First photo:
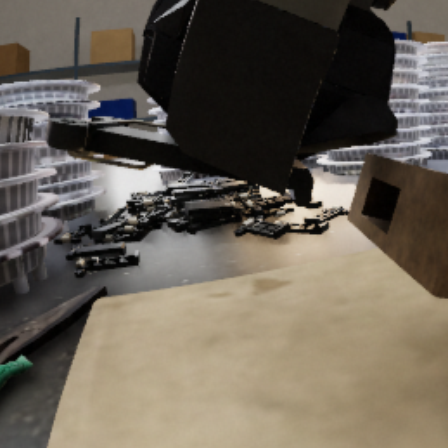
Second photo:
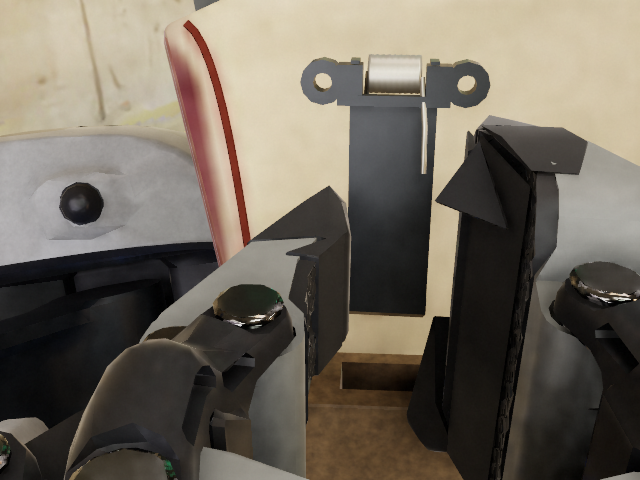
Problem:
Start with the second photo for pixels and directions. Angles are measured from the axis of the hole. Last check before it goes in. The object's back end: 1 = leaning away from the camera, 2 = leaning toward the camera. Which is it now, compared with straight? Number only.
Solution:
1
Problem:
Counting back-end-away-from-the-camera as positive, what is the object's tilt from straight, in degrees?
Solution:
5 degrees
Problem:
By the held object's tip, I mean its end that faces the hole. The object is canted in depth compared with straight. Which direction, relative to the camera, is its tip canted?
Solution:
Toward the camera
